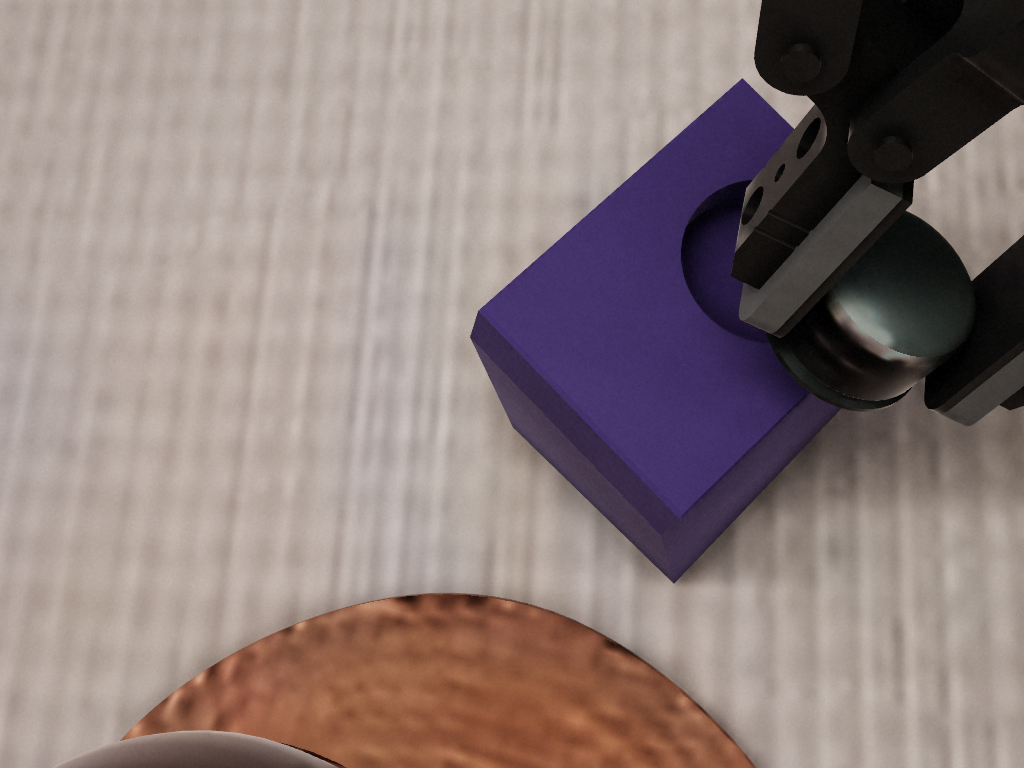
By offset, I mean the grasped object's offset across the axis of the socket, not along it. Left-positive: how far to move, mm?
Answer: 8 mm

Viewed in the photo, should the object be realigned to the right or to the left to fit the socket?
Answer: Left

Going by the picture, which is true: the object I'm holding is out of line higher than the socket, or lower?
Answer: lower

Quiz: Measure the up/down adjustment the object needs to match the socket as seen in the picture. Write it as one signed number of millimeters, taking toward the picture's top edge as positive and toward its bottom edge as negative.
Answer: +17 mm

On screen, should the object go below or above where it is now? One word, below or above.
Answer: above

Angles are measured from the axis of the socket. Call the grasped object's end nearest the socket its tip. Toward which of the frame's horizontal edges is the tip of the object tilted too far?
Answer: Toward the bottom edge

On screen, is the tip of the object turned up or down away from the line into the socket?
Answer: down

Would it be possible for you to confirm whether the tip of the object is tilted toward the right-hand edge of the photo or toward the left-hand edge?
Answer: It is tilted toward the left-hand edge.
